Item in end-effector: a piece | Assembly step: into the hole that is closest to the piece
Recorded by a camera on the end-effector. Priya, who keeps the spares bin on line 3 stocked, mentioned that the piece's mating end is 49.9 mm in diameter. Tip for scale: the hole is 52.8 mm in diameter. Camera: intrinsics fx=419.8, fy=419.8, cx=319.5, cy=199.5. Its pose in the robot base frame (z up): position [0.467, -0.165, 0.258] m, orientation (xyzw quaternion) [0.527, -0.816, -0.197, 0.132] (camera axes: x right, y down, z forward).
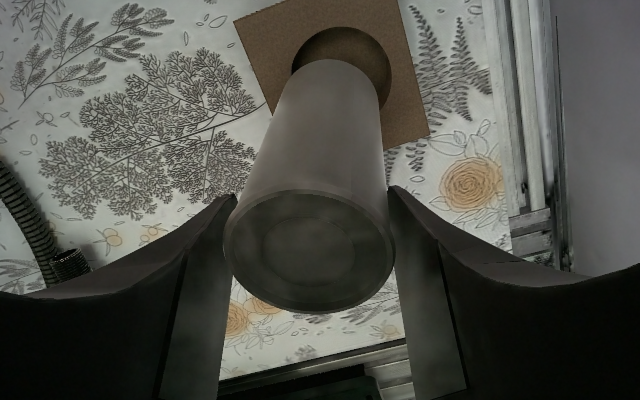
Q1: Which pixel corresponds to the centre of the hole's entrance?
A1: (340, 81)
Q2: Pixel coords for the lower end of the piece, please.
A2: (329, 107)
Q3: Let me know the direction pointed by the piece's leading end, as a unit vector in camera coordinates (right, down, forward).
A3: [0.08, -0.58, 0.81]
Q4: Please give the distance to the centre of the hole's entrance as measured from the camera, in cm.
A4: 22.6 cm
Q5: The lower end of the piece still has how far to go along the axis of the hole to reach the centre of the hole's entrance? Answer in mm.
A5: Hard to tell from nearly end-on: about 0 to 11 mm. A side view would settle it.
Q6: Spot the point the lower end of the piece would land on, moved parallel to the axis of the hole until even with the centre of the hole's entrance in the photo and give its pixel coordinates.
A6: (329, 103)
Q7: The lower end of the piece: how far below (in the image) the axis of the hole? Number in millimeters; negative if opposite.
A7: 11
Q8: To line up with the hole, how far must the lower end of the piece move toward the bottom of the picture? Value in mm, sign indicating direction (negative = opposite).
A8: -11
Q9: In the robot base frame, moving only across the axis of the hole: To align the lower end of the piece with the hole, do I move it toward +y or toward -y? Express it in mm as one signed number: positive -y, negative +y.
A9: 10
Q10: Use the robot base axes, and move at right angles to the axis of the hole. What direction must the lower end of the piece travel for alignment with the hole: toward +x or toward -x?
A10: +x
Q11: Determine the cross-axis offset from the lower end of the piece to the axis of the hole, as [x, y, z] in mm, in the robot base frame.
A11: [8.1, -10.0, 0.0]
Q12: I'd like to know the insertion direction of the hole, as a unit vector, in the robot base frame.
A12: [0.00, 0.00, -1.00]
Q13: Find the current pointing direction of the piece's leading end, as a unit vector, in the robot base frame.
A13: [0.09, -0.13, -0.99]
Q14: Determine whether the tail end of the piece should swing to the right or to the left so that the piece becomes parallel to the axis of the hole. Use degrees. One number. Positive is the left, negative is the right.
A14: -4.8
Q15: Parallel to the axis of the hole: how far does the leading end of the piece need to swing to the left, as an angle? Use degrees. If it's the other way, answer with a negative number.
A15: 4.8
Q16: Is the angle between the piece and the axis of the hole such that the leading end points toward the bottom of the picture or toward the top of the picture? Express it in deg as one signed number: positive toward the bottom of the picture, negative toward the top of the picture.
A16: -8.0
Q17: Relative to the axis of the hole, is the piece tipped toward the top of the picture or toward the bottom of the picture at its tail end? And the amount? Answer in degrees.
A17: down, 8.0 degrees
